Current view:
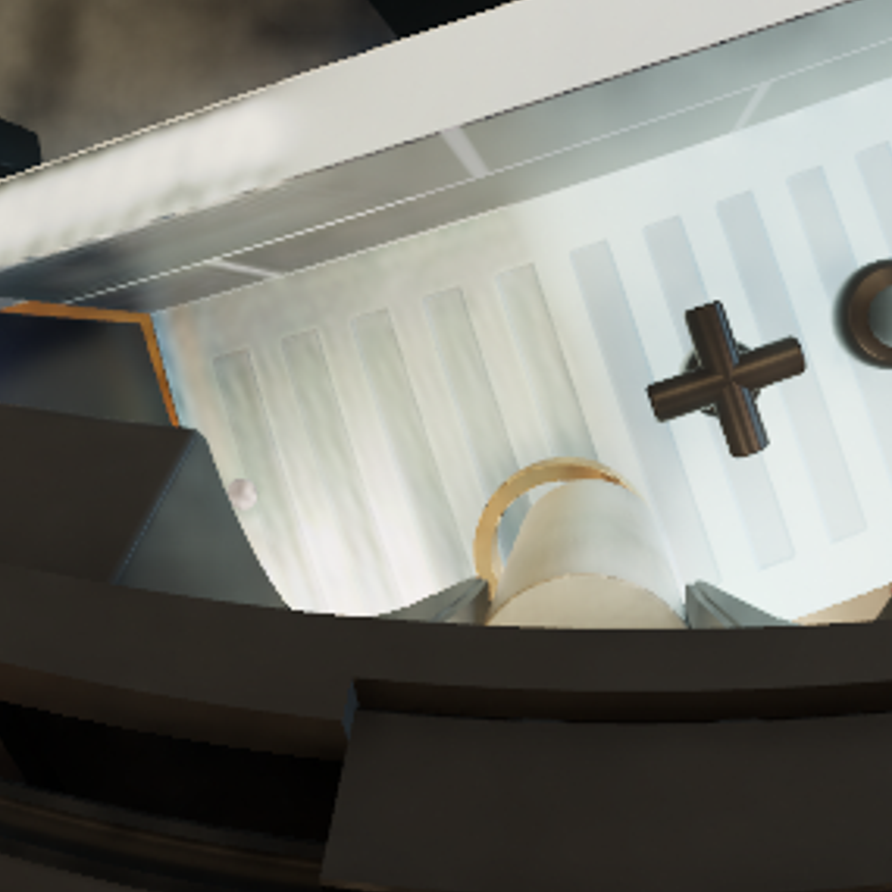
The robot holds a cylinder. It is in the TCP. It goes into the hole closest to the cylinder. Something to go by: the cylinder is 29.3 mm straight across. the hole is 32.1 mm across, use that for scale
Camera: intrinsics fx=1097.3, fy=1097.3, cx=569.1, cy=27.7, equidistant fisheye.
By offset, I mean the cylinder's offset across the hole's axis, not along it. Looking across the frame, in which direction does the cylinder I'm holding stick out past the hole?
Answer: To the right.
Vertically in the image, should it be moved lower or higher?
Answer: Lower
